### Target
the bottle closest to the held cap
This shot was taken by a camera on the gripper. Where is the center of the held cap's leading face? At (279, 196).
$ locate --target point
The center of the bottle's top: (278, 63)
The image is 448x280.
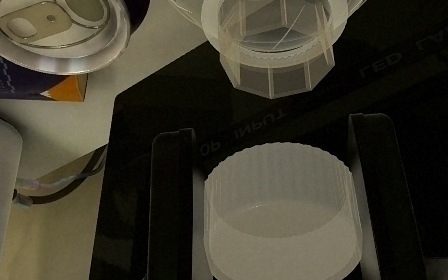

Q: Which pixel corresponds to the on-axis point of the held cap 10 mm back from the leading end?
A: (282, 239)
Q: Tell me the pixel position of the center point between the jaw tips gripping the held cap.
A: (274, 152)
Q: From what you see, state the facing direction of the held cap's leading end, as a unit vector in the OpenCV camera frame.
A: [-0.02, -0.71, 0.71]
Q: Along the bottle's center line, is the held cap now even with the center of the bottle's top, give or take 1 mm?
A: No
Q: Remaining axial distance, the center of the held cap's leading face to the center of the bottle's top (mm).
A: 29 mm
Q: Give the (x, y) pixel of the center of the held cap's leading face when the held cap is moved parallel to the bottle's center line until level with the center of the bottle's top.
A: (271, 79)
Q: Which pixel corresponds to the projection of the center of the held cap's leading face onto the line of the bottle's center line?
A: (286, 182)
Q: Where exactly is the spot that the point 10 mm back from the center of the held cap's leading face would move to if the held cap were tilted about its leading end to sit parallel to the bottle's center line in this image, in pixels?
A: (282, 245)
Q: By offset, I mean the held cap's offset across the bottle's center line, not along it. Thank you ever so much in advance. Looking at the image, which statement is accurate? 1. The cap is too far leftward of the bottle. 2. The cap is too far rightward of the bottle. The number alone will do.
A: 1
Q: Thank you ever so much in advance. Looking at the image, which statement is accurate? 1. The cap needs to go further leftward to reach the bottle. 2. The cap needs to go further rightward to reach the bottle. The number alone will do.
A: 2
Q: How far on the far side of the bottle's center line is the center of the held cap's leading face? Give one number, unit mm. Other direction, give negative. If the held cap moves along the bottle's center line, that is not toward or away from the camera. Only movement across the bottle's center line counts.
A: 5
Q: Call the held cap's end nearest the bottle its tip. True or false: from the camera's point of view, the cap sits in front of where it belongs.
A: False
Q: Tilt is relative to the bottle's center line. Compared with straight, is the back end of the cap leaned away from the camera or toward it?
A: Toward the camera
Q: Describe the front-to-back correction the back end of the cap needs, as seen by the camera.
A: Leaning away from the camera
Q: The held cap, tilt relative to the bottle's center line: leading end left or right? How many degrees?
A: Left, 1°
